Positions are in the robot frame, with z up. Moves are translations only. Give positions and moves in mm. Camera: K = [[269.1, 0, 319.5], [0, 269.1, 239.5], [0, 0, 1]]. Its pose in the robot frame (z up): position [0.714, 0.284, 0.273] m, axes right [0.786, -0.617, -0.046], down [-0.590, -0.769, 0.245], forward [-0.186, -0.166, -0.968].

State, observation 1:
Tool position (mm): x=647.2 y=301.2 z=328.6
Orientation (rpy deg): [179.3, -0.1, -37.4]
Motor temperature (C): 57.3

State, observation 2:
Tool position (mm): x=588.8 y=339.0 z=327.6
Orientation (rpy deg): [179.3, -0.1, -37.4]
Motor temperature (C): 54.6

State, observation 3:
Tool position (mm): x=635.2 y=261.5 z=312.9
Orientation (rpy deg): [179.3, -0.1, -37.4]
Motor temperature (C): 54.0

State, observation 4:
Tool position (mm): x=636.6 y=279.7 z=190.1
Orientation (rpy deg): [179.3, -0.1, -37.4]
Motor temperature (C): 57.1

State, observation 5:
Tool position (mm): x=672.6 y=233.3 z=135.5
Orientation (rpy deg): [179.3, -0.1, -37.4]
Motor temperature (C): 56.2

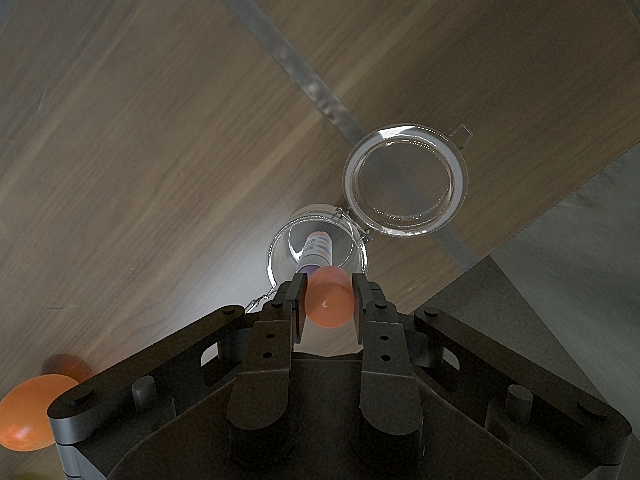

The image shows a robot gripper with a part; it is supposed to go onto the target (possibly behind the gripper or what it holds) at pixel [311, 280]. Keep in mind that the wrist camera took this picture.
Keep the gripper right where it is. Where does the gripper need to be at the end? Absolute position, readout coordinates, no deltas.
x=672.6 y=233.3 z=135.5
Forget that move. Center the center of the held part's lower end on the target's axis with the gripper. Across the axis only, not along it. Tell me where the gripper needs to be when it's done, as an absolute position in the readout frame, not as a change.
x=660.2 y=237.7 z=135.5
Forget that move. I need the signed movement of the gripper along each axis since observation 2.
x=83.8 y=-105.7 z=-192.1
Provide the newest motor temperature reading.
56.2 C
